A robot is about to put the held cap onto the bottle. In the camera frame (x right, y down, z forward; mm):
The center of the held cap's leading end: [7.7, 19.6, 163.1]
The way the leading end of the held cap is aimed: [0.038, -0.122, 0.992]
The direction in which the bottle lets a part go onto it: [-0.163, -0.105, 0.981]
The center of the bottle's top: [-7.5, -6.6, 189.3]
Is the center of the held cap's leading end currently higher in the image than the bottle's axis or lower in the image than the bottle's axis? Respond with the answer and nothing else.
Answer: lower

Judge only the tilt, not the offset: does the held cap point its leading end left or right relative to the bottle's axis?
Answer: right

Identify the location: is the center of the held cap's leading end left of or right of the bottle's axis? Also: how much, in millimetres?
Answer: 10.2 mm right

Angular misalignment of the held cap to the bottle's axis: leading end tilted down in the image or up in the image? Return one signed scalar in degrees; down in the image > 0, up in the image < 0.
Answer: -1
